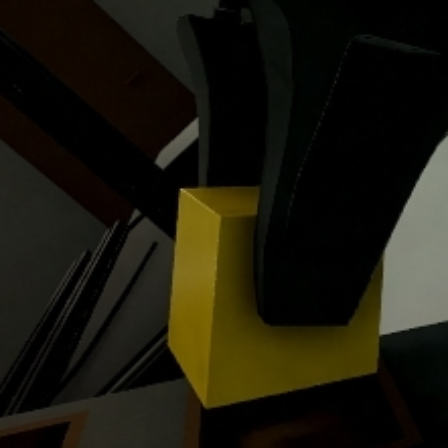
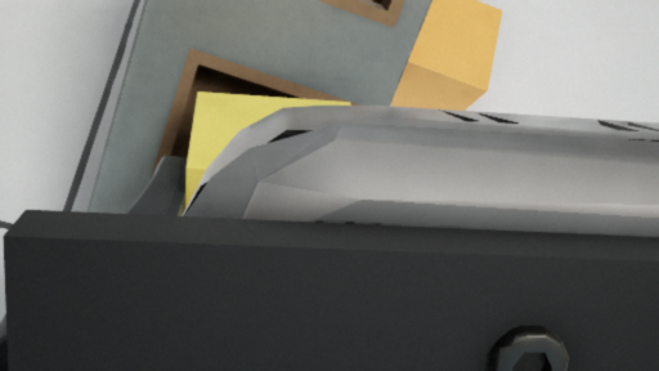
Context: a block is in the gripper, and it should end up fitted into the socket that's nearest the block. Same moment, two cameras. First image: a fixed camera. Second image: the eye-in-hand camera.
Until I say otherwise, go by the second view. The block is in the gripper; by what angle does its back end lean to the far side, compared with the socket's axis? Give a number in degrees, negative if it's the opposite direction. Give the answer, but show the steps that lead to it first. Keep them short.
If it were straight, the block would be seen about 21° from end-on
It's seen about 29° from end-on
Its back end leans 29 - 21 = 8° to the far side, so its leading end points to the near side
Final answer: 8
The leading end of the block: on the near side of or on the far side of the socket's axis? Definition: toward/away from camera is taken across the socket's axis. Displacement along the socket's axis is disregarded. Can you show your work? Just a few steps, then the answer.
The second view: leading end at [269, 164], socket at [250, 160]
The first view: leading end at [269, 358], socket at [295, 412]
Let g be the gap along the axis, d the offset away from the second view's camera, and s the offset to the right in the second view
s ≈ 5.3 mm
In the second view it looks 0.9 mm out along the axis: 0.35 g + 0.94 d - 0.03 s = 0.9
In the first view it looks 13.2 mm out along the axis: 0.88 g + 0.19 d + 0.44 s = 13.2
Solving: g = 13.2 mm, d = -3.8 mm
Final answer: near side
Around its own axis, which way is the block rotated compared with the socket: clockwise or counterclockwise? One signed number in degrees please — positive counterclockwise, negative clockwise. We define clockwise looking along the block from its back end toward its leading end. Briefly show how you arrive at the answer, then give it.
Across its leading end, its midline runs from [195, 159] to [341, 168]
Matched to the socket, that would run from [198, 143] to [337, 183]
So it's rolled about 14° counterclockwise
Final answer: 14
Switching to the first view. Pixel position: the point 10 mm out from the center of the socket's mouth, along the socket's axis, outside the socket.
[293, 373]
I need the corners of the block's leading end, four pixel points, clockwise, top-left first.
[166, 344], [315, 321], [377, 372], [205, 410]
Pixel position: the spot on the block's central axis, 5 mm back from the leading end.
[270, 338]
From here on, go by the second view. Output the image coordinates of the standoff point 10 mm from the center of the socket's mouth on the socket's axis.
[250, 172]
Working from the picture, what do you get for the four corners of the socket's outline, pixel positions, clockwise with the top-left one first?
[198, 64], [348, 113], [297, 246], [154, 206]
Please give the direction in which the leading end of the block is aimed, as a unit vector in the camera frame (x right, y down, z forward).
[-0.09, -0.51, 0.86]
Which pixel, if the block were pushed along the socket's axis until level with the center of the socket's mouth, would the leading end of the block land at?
[268, 147]
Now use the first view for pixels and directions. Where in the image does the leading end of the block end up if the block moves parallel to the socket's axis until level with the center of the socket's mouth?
[272, 410]
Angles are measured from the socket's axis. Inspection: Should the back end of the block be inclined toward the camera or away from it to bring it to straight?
The back end should be inclined 3° toward the camera.
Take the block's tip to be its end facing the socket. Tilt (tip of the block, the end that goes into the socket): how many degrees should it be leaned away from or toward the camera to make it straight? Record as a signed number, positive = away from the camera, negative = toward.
3°
